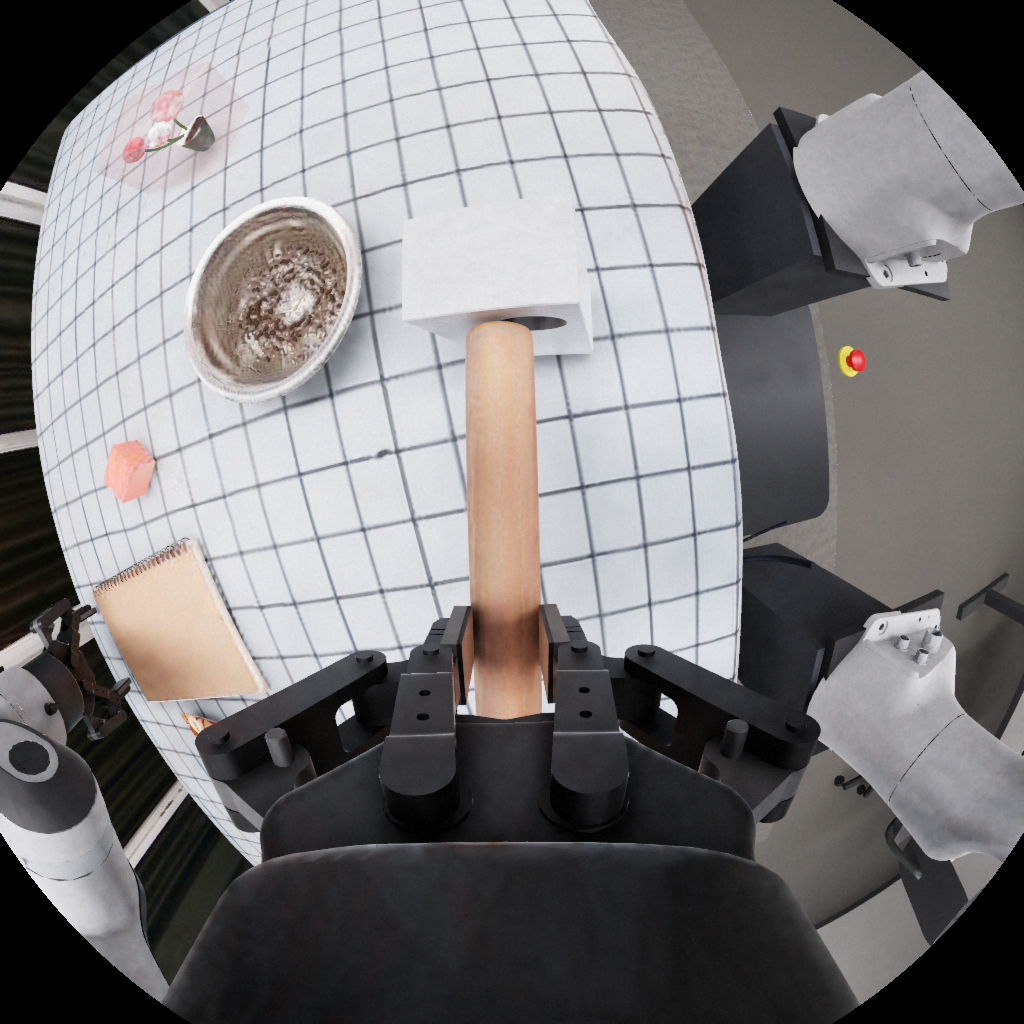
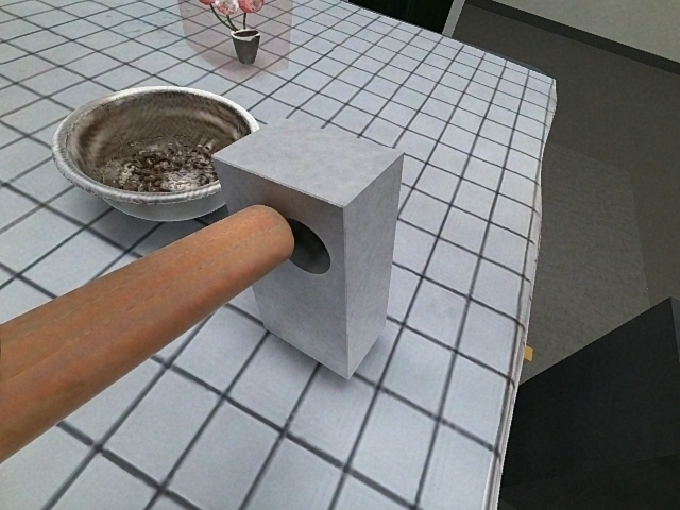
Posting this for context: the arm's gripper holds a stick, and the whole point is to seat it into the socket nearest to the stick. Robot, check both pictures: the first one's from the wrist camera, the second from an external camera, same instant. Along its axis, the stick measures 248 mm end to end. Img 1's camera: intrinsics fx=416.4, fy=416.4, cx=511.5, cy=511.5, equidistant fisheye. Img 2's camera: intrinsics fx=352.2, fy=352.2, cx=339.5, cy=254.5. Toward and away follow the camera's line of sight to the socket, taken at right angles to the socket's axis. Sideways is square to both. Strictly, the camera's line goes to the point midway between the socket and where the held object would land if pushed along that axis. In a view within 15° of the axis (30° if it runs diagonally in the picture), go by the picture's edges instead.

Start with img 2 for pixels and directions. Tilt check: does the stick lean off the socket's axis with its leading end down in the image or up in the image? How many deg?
Down, 6 degrees

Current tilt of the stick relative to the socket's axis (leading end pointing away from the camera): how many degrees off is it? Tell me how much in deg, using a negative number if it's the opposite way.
11

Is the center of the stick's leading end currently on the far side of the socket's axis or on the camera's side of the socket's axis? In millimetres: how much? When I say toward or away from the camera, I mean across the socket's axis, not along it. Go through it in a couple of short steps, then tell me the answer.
Img 2: leading end at [271, 231], socket at [300, 247]
Img 1: leading end at [498, 331], socket at [530, 324]
Let g be the gap along the axis, d the offset away from img 2's camera, and s the offset downward in img 2
s ≈ -12.6 mm
In img 2 it looks 4.4 mm out along the axis: 0.85 g + 0.53 d + 0.03 s = 4.4
In img 1 it looks -12.9 mm across the axis (right is positive): -0.5 d + 0.87 s = -12.9
Solving: g = 3.2 mm, d = 3.9 mm
=> Far side, 3.9 mm
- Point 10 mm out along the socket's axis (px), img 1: [531, 347]
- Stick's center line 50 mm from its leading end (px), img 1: [501, 451]
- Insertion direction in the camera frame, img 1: [-0.03, -0.97, -0.23]
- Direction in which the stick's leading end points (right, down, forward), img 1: [-0.03, -1.00, -0.01]
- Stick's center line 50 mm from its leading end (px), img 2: [164, 294]
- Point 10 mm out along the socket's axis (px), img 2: [284, 261]
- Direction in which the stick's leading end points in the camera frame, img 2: [0.52, -0.44, 0.74]
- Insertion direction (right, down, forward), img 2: [0.56, -0.59, 0.58]
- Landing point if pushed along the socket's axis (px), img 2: [276, 227]
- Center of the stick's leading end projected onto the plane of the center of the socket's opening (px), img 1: [498, 323]

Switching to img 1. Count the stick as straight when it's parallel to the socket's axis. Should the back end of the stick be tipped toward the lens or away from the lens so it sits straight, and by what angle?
Away from the lens, 13°
